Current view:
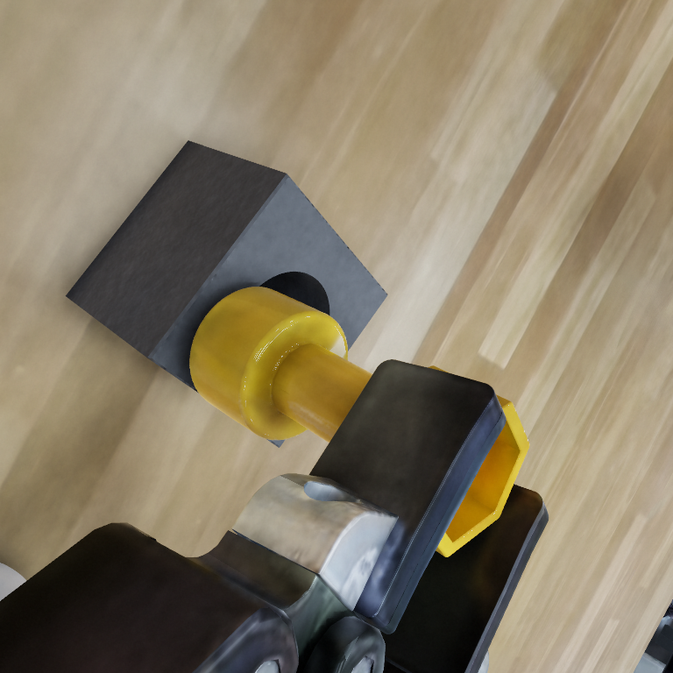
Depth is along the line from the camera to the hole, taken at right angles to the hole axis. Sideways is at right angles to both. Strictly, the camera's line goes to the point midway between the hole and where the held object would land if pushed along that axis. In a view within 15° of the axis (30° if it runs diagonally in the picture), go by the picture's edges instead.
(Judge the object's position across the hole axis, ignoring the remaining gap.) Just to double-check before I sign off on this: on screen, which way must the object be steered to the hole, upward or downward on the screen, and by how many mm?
Upward, 7.8 mm
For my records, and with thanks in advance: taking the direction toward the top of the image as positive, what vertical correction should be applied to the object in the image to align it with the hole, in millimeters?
+7.8 mm
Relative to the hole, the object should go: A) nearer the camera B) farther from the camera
B
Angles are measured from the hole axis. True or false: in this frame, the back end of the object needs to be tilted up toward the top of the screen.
False
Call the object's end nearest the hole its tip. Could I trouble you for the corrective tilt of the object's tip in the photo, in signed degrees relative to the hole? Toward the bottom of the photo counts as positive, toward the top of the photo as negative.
-2°
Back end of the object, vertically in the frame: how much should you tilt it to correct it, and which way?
2°, down
